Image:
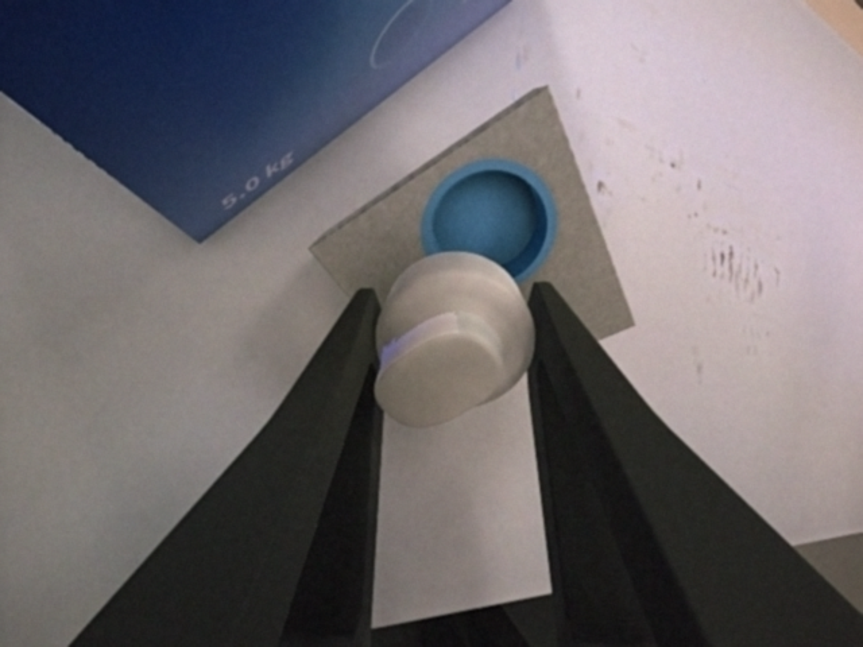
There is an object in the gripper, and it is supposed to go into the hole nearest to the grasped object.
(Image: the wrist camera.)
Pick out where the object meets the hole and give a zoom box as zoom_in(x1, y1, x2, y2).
zoom_in(270, 10, 650, 390)
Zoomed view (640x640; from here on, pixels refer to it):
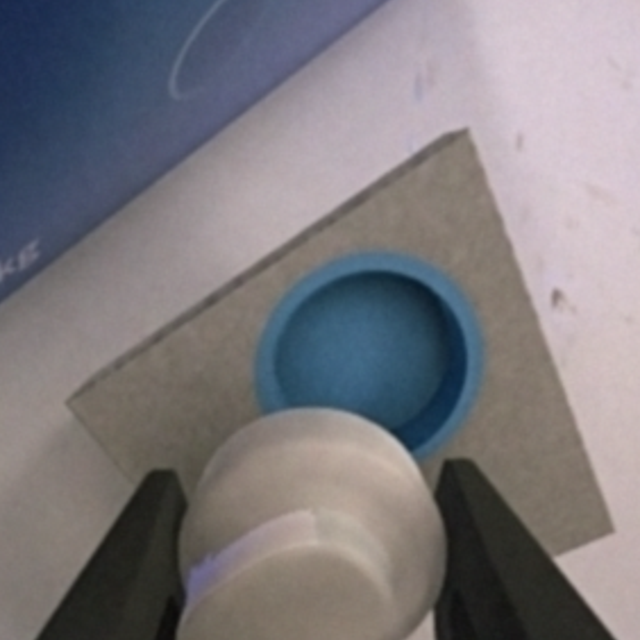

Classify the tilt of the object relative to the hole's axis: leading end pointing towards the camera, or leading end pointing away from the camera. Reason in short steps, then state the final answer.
If it were straight, the object would be seen about 31° from end-on
It's seen about 26° from end-on
Its back end leans 31 - 26 = 5° towards the camera, so its leading end points away from the camera
Final answer: away

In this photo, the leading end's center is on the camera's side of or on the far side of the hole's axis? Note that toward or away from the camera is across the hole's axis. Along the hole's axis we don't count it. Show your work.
Leading end at [309, 521], hole at [367, 376]
Gap along the axis ≈ 32.9 mm
Pushed straight in, it lands at [307, 433]
Its miss has a component of 44.9 px away from the camera
Scale that way ≈ 5.07 px/mm
Offset = 44.9 / 5.07 = 8.9 mm
Final answer: far side

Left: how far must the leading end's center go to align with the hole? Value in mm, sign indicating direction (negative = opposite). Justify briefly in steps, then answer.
Leading end at [309, 521], hole at [367, 376]
Gap along the axis ≈ 32.9 mm
Pushed straight in, it lands at [307, 433]
Its miss has a component of 68.6 px left
Scale that way ≈ 5.36 px/mm
Offset = 68.6 / 5.36 = 12.8 mm
Final answer: -12.8
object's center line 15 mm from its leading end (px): [310, 575]
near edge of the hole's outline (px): [353, 272]
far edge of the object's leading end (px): [328, 615]
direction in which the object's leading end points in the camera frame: [0.05, -0.45, 0.89]
